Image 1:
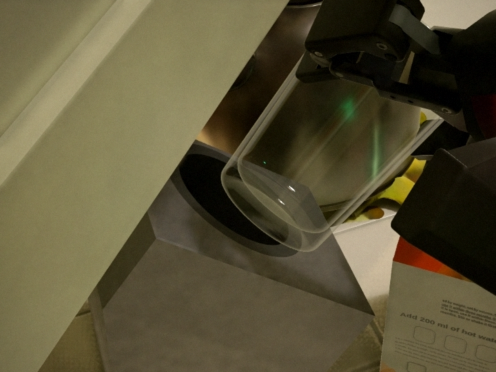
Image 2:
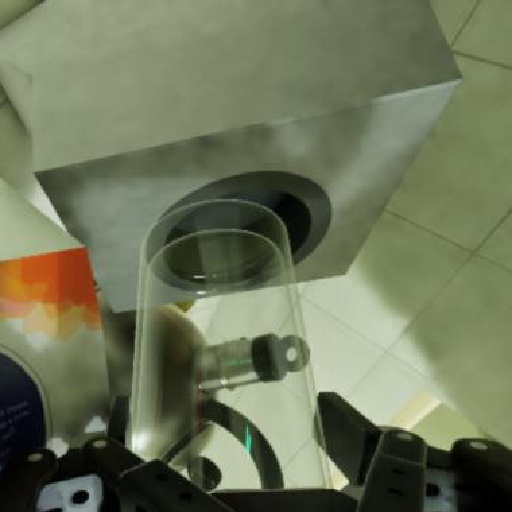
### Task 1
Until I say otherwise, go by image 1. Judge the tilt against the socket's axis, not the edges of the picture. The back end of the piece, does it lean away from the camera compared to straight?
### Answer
Yes
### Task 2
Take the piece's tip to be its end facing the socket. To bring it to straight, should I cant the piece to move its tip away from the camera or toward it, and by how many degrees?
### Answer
Tip away from the camera, 6°
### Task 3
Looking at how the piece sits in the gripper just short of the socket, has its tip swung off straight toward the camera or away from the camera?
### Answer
Its tip has swung 6° toward the camera.
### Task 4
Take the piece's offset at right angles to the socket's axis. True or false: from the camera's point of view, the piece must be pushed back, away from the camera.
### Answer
True
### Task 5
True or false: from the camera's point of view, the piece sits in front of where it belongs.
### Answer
True
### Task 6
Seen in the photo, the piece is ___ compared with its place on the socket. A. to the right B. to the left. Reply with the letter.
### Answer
A
